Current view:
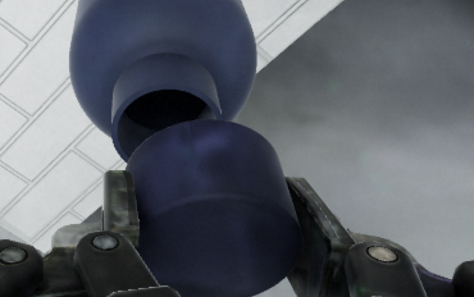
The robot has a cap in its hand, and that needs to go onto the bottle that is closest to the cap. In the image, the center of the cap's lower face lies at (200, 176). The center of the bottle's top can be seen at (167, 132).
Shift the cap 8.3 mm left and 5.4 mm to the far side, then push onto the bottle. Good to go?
No. Swing the cap's back end 7° to the near side, pivoting on its leading end. Then make that move, and slide it straight on.
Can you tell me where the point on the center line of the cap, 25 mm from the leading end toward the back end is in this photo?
(212, 248)
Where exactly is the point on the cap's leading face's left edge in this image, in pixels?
(124, 184)
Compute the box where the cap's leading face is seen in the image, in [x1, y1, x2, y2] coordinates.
[124, 117, 279, 226]
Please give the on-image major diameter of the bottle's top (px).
113 px
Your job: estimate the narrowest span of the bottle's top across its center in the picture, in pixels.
92 px
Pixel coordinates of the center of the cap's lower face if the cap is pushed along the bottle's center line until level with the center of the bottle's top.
(191, 115)
